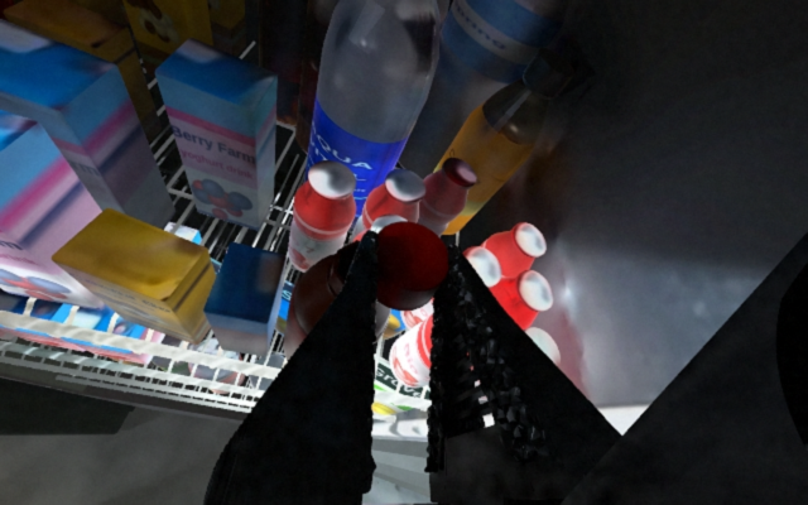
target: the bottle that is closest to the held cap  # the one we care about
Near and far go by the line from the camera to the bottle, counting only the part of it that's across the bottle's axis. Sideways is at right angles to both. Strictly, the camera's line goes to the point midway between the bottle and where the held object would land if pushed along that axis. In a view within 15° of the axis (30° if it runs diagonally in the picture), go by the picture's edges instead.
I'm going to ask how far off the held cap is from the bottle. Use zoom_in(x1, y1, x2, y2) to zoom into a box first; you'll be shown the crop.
zoom_in(260, 160, 490, 390)
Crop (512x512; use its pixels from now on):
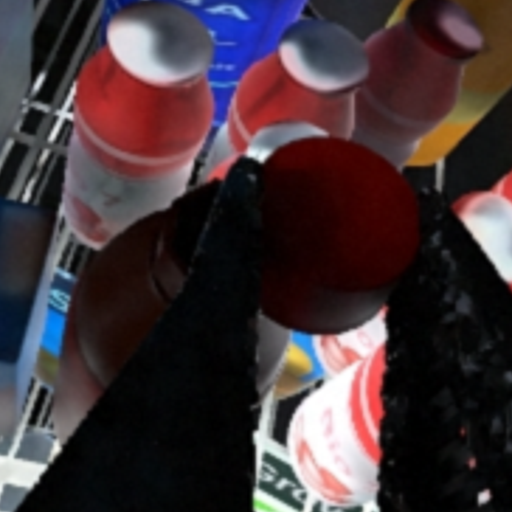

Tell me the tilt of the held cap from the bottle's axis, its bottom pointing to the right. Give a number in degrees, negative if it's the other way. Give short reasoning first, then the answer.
Bottom at (313, 252)
10 mm back along its center line: (330, 224)
If it were straight, that would be at (335, 227)
The difference has a component of 5.3 px to the left
At about 6.06 px/mm, that's 5.3 / 6.06 = 0.9 mm
Its back end leans asin(0.9 / 10) = 5° that way, so its bottom points to the right
Final answer: +5
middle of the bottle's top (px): (232, 236)
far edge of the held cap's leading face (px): (351, 194)
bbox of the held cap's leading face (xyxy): [227, 179, 395, 335]
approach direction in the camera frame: [-0.36, 0.47, 0.81]
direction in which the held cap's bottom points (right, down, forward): [-0.28, 0.51, 0.81]

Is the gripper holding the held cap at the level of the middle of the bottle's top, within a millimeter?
no
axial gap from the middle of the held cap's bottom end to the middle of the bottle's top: 4.5 mm
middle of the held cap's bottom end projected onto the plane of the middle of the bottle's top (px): (305, 262)
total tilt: 5 degrees
